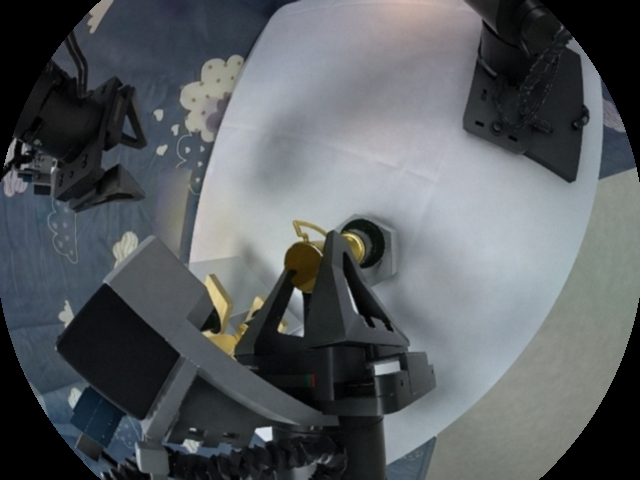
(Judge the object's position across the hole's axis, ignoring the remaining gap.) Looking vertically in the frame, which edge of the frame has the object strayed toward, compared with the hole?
The top edge
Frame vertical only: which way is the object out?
Toward the top
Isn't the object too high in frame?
Yes
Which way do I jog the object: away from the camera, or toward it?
away
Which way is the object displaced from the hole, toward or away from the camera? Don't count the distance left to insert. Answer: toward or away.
toward
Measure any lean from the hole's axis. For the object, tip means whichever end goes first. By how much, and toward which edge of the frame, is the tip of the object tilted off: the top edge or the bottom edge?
4° toward the top edge
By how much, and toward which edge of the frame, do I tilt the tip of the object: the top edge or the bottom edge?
4° toward the bottom edge
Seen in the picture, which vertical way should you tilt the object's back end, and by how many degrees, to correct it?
Up, 4°
